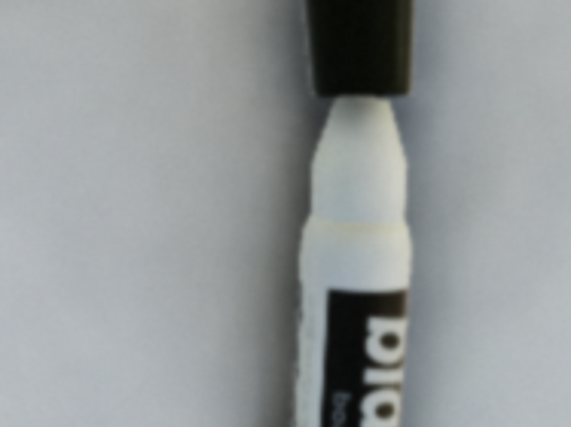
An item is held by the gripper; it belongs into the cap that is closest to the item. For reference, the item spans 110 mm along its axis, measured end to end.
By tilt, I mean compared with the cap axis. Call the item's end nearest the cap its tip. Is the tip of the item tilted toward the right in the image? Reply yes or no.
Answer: yes
